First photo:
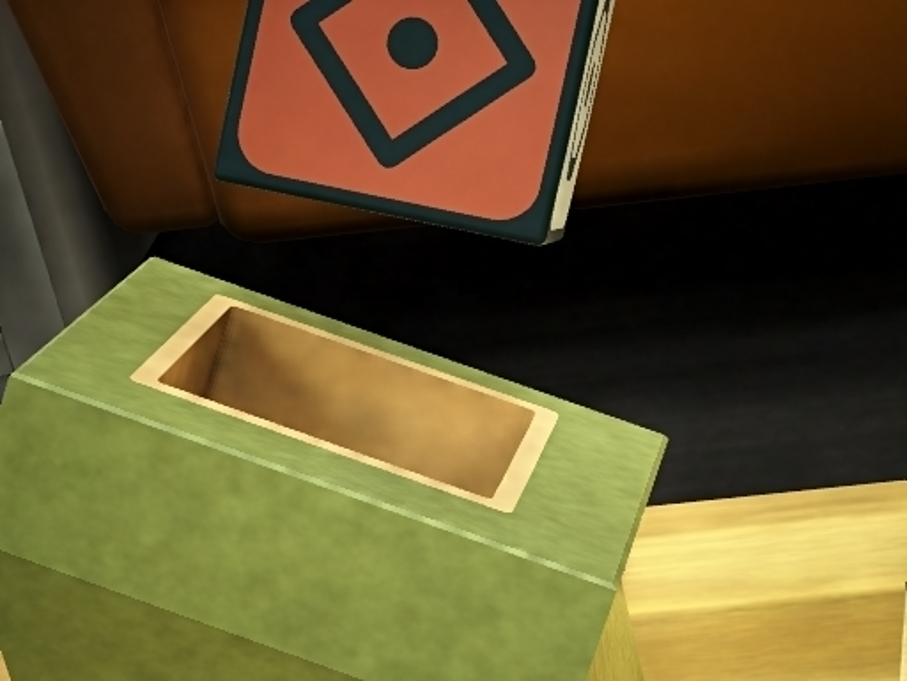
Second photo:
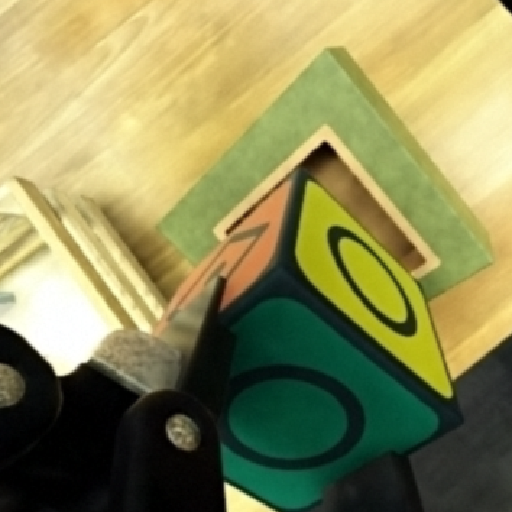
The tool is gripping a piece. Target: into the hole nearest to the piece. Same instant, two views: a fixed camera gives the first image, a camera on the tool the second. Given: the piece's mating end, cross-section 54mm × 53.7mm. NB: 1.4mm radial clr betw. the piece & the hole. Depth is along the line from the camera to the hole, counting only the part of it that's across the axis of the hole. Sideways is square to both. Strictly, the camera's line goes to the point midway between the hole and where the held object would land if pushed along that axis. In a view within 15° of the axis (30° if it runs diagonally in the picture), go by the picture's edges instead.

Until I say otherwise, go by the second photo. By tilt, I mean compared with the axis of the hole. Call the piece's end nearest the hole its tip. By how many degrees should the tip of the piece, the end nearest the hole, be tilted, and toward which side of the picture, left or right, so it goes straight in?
13° to the right
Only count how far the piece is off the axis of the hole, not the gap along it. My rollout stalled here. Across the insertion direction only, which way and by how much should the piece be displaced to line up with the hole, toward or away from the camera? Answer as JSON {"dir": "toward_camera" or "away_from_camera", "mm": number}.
{"dir": "away_from_camera", "mm": 3}
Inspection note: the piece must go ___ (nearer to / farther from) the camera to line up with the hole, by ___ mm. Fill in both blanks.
Farther from, 3 mm
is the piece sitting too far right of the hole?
yes
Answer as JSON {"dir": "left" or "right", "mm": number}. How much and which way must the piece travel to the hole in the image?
{"dir": "left", "mm": 1}
